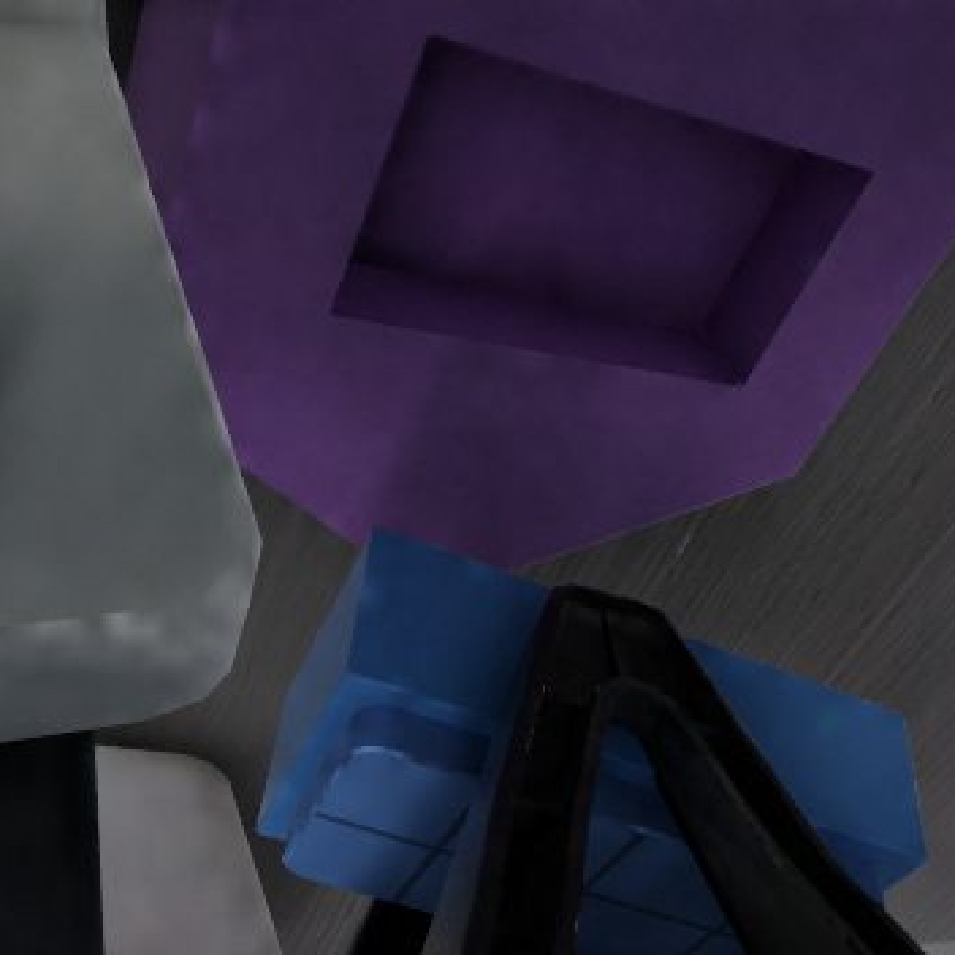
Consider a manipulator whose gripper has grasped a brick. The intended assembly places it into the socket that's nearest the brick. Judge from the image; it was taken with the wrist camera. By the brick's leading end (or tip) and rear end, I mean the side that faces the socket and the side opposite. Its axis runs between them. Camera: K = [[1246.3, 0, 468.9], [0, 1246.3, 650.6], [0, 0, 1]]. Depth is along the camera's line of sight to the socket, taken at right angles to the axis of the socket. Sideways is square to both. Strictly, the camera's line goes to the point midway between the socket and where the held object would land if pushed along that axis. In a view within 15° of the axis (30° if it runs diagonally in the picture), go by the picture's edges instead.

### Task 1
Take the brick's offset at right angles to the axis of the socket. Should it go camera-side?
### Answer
Yes.
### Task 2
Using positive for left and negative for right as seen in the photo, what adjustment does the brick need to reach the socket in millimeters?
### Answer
-32 mm
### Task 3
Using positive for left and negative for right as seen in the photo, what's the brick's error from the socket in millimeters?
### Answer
+32 mm
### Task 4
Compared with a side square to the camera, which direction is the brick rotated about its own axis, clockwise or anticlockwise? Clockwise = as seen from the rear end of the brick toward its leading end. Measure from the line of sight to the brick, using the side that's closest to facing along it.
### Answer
Clockwise
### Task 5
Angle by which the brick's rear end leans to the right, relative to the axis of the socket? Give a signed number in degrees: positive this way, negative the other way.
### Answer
-22
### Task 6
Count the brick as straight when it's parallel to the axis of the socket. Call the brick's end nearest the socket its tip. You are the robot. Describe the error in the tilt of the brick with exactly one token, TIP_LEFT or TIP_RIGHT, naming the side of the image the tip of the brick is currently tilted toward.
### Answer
TIP_RIGHT
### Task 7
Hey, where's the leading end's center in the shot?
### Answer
[587, 704]
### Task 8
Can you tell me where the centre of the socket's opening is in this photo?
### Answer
[612, 240]
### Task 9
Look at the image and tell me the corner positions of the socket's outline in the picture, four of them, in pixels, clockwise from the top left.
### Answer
[429, 33], [874, 172], [742, 387], [329, 314]
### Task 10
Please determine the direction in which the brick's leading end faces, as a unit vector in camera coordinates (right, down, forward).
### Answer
[0.09, -0.76, 0.64]
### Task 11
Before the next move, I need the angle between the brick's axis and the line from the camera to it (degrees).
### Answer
52°
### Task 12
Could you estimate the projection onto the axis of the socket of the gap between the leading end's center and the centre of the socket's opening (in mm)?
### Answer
47 mm
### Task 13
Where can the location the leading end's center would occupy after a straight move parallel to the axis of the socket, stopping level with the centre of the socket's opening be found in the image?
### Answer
[454, 452]
